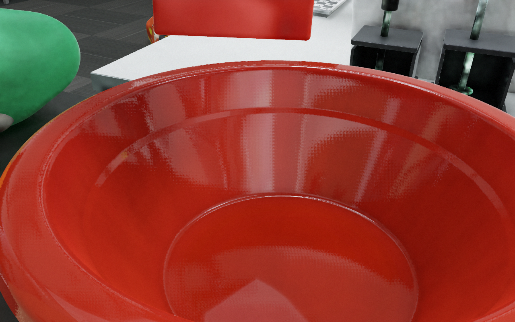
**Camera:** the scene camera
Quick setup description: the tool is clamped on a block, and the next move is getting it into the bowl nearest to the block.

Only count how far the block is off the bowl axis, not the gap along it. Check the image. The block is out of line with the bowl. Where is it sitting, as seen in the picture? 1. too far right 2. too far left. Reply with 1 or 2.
2
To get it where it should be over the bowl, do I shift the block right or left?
right
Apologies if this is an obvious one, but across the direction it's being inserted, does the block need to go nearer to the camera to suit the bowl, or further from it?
nearer
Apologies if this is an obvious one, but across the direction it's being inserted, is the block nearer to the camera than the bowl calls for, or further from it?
further
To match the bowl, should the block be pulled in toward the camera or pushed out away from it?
Pulled in
